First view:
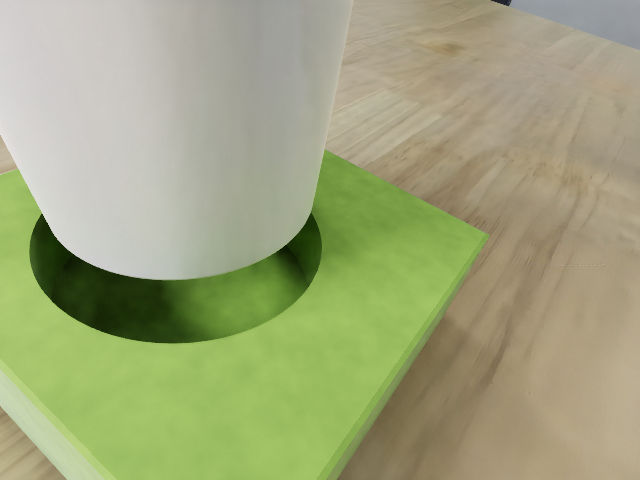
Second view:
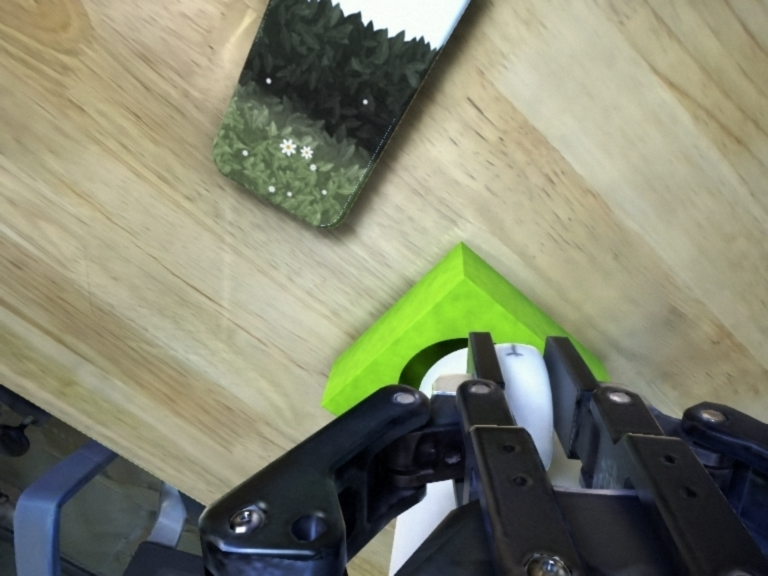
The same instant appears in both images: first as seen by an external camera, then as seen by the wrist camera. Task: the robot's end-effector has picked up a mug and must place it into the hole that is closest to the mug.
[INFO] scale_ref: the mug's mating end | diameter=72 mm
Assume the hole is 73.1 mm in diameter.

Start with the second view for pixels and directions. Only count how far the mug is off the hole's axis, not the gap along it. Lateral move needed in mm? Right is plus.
-9.3 mm
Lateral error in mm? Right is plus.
9.3 mm
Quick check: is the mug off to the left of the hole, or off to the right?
It's off to the right.
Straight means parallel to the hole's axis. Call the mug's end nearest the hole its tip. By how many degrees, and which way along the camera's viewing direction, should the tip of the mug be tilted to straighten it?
4.6° toward the camera
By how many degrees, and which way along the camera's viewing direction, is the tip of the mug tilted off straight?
4.6° away from the camera
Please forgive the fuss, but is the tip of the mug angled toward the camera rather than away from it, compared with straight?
No
